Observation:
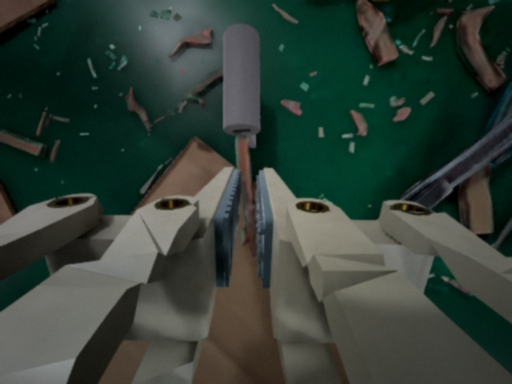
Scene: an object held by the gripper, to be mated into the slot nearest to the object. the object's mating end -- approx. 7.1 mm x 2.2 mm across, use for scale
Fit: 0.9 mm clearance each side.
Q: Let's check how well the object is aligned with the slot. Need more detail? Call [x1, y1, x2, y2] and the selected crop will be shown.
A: [190, 100, 290, 200]
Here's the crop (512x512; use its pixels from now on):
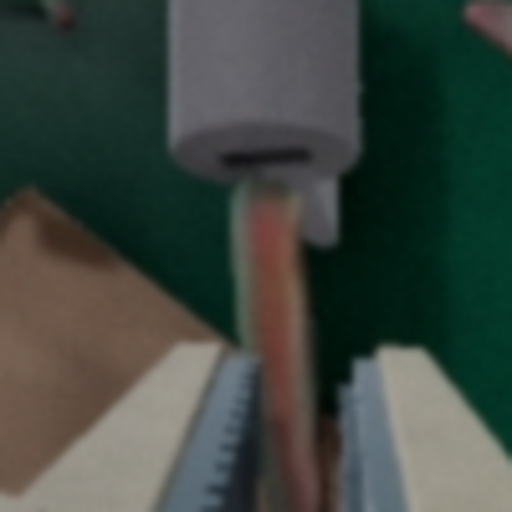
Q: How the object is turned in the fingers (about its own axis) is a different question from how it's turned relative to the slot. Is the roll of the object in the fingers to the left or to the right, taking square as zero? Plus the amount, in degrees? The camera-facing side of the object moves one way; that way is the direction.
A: Hard to tell from this view: probably between 29.0 deg left and 3.0 deg right. I'd look again from closer, or from another side.
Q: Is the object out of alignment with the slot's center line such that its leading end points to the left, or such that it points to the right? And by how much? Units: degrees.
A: 5.6 deg left
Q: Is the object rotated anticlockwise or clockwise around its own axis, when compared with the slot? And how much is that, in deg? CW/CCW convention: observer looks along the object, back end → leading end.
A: Unclear from this view: probably between 21.0 deg clockwise and 11.0 deg anticlockwise. A closer look or another angle would help.
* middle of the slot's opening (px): (265, 157)
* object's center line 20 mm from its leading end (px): (283, 386)
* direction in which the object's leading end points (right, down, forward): [-0.11, -0.99, 0.06]
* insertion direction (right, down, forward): [-0.01, -1.00, 0.08]
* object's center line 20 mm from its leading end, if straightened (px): (262, 387)
